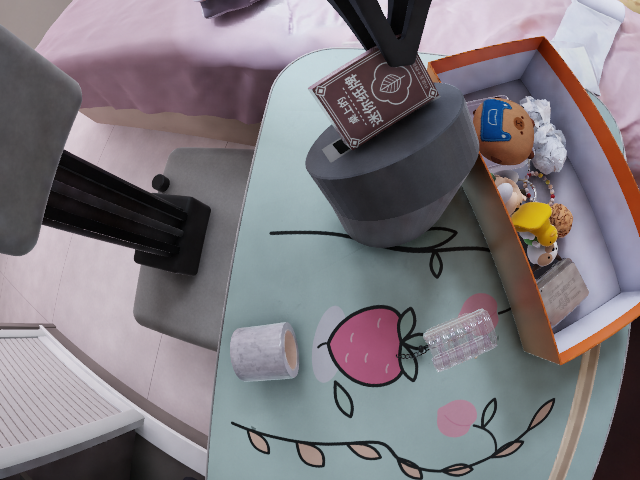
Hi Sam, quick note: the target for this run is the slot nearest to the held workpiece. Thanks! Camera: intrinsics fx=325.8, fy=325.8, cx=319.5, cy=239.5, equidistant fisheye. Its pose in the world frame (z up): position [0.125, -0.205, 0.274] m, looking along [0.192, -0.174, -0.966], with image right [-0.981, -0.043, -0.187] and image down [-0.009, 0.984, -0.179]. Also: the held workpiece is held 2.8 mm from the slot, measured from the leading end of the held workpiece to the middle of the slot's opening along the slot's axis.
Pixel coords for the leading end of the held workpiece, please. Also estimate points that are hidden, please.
[391, 119]
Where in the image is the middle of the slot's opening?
[379, 122]
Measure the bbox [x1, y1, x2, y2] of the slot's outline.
[332, 95, 429, 154]
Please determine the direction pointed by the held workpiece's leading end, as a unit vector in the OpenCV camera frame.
[0.55, 0.69, 0.48]
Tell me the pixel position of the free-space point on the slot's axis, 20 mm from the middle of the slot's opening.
[365, 95]
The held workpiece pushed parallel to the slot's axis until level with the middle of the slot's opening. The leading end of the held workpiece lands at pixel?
[393, 123]
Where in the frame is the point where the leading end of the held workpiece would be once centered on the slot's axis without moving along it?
[377, 118]
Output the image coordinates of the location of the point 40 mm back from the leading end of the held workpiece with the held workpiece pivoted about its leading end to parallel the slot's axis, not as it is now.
[359, 59]
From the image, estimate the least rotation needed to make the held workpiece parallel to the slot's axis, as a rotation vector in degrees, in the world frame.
[-3, -3, -1]
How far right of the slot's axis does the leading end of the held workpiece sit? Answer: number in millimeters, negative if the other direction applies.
+7.3
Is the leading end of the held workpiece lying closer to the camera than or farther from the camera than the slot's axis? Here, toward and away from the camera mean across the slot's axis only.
closer
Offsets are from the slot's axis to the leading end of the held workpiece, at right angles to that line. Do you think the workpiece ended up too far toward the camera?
Yes
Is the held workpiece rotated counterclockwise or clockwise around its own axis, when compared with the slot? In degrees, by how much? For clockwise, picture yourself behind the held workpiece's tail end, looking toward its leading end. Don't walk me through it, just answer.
counterclockwise, 1°
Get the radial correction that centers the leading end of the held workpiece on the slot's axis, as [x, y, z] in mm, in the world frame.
[8.2, -5.6, -8.4]
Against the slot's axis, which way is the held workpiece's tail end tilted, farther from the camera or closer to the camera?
farther
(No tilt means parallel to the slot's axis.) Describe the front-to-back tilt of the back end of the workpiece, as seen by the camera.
Leaning away from the camera
